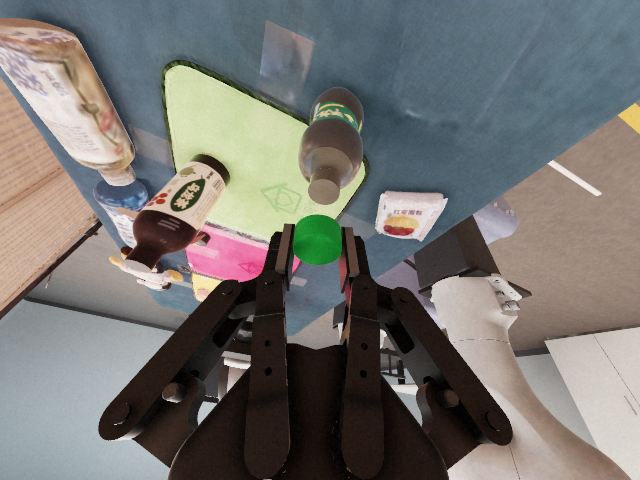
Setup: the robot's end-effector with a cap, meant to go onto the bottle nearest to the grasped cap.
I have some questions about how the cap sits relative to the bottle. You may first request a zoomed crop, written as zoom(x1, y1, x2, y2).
zoom(240, 160, 370, 290)
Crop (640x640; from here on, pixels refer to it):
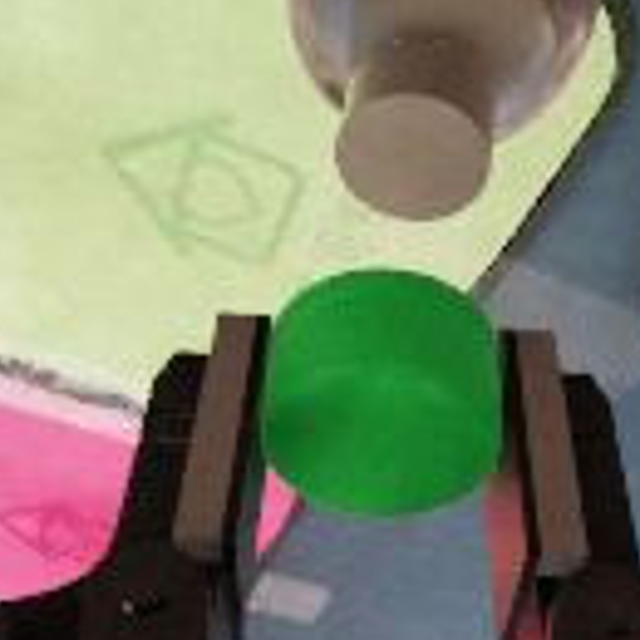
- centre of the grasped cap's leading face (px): (384,351)
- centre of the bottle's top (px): (412,162)
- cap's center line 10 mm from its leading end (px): (382,407)
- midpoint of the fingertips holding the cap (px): (381,402)
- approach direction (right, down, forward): [0.12, -0.78, 0.62]
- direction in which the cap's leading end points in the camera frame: [0.01, -0.74, 0.67]
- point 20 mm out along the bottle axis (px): (397,246)
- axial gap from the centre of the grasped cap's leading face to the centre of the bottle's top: 43.3 mm
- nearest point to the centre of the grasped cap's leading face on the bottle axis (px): (376,364)
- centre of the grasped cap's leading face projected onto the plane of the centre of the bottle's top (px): (418,147)

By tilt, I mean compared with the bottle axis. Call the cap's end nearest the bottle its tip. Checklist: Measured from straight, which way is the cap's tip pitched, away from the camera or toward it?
The tip is pitched 4° away from the camera.

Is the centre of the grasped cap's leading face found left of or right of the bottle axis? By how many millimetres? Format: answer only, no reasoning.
0.7 mm right

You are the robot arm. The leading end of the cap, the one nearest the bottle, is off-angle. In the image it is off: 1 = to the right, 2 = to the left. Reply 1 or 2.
2

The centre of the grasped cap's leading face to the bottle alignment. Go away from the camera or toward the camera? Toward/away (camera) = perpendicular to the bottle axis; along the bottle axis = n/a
away
